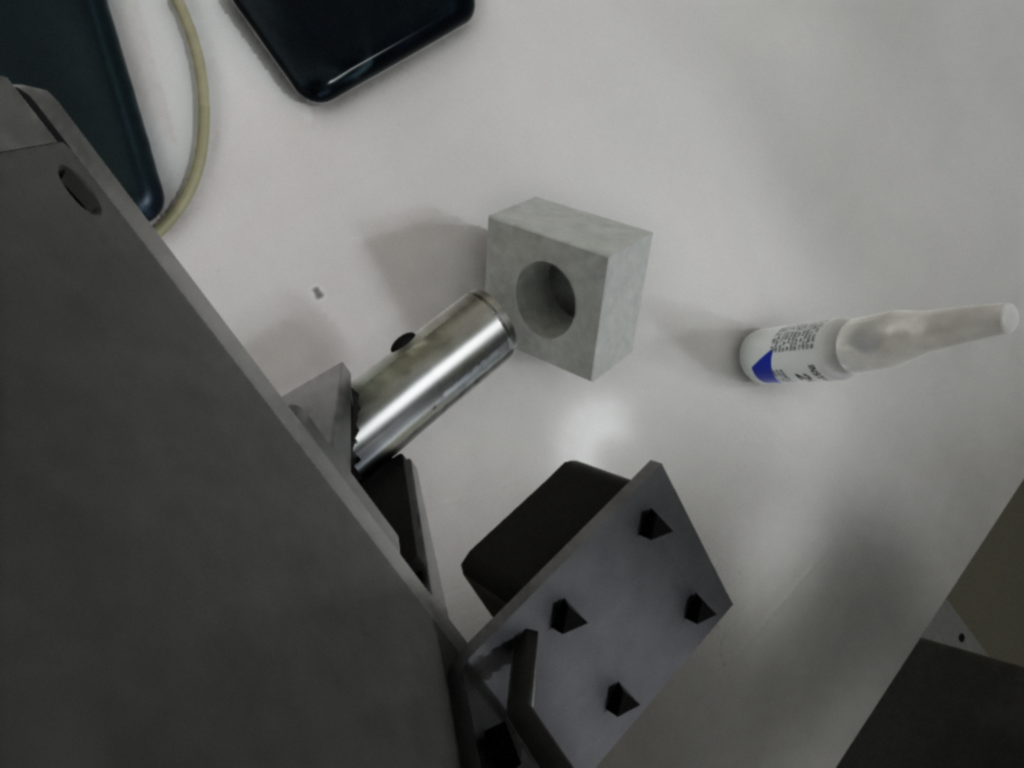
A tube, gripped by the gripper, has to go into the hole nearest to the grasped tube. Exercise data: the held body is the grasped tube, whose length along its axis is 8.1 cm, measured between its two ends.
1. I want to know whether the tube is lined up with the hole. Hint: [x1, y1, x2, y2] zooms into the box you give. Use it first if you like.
[290, 180, 600, 490]
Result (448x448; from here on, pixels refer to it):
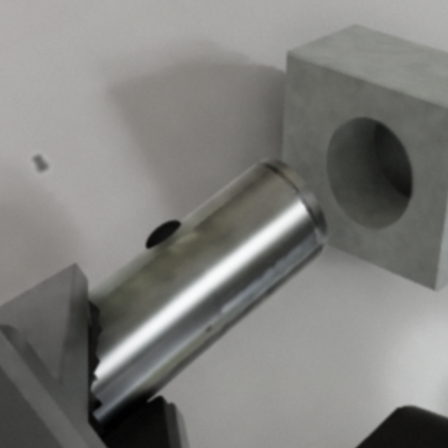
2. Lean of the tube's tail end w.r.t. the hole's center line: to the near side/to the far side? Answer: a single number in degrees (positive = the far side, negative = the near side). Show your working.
If it were straight, the tube would be seen about 45° from end-on
It's seen about 66° from end-on
Its tail end leans 66 - 45 = 21° to the far side, so its leading end points to the near side
Answer: 21
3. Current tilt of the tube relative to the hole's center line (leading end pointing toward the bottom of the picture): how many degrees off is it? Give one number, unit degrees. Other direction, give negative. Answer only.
-7
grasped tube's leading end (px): [294, 207]
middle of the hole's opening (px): [368, 174]
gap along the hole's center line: 23.7 mm
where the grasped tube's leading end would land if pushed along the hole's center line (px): [364, 167]
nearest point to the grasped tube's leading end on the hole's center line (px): [298, 215]
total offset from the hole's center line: 1.7 mm
